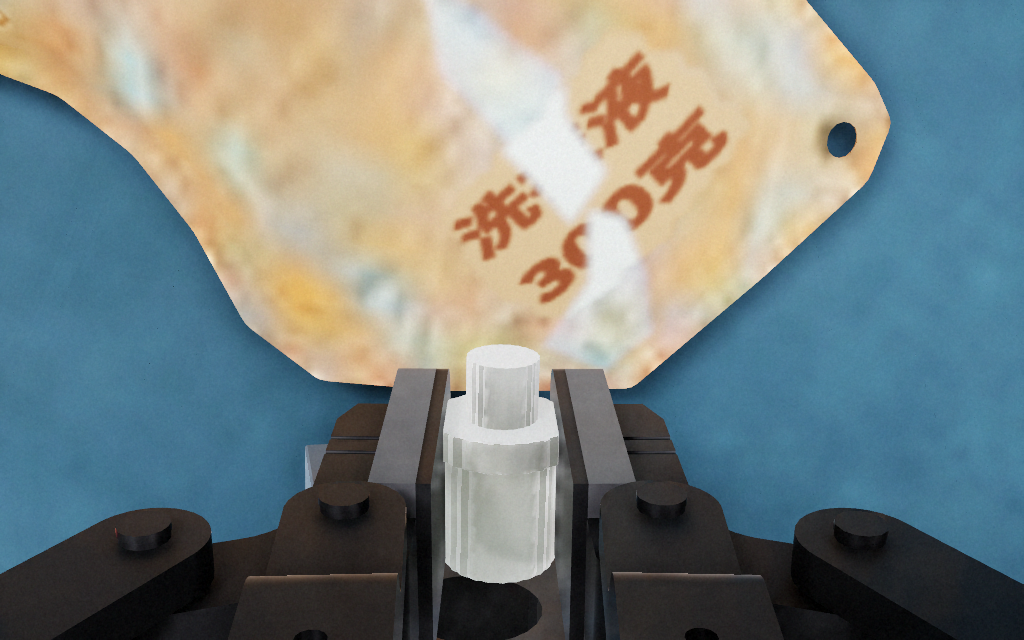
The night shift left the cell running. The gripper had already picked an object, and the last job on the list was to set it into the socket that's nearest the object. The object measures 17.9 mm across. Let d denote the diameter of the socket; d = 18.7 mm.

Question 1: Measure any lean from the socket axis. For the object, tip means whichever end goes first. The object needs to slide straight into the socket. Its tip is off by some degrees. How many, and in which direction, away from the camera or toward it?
2 degrees, away from the camera.

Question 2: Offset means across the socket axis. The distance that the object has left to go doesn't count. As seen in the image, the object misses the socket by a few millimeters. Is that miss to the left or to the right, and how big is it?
To the right, 3.1 mm

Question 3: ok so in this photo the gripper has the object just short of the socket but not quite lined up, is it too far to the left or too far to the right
too far to the right

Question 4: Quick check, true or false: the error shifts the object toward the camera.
True

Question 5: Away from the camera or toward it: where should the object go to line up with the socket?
Away from it
